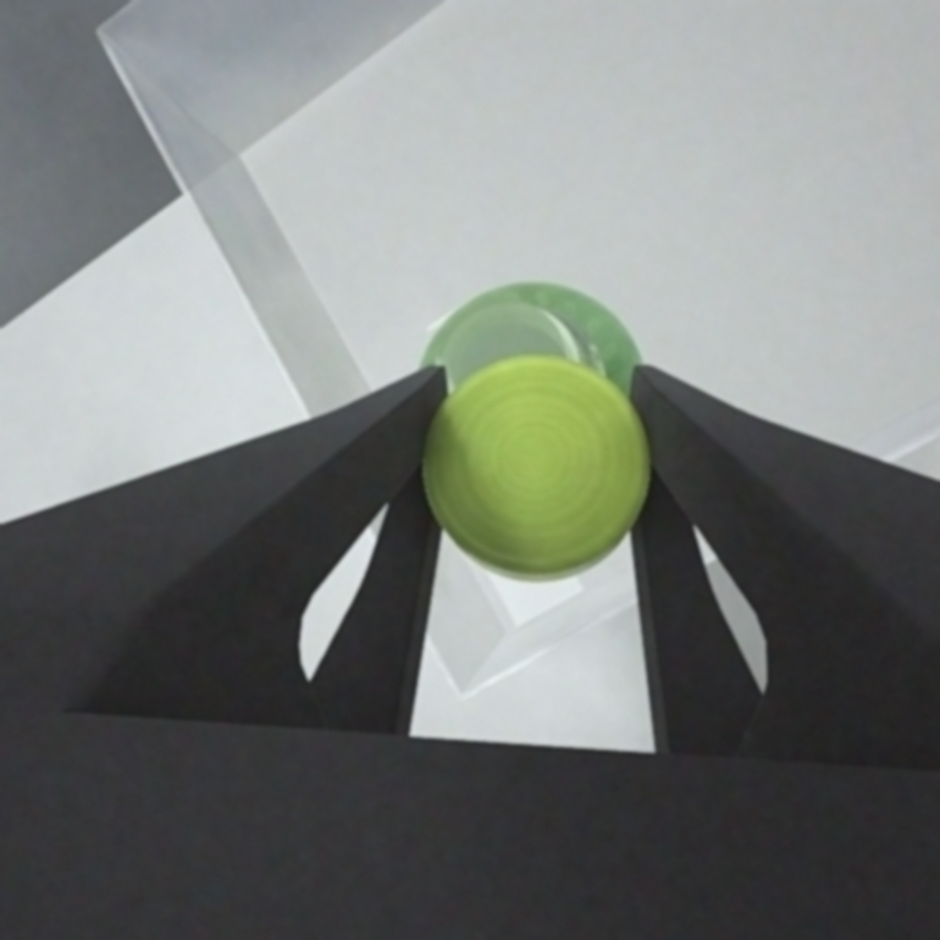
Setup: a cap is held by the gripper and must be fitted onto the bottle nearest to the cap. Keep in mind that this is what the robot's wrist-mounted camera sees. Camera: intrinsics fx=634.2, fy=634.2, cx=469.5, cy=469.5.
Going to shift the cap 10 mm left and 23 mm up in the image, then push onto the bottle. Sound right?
Not yet. Tilt the cap's top 5° left and 11° down in the image, pivoting on its bottom. Then make that move, and guide it straight on.
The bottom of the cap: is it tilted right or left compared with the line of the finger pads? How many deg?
1° right
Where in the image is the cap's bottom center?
(535, 477)
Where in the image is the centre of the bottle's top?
(499, 364)
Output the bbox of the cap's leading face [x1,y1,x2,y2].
[433, 381, 641, 582]
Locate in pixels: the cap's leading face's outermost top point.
(535, 380)
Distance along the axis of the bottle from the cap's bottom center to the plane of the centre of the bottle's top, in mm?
Hard to tell from nearly end-on: about 24 to 38 mm. A look from the side would help.
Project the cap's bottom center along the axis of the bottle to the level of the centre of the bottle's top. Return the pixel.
(551, 481)
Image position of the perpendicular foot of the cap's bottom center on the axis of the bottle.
(470, 328)
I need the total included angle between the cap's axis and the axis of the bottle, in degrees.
12
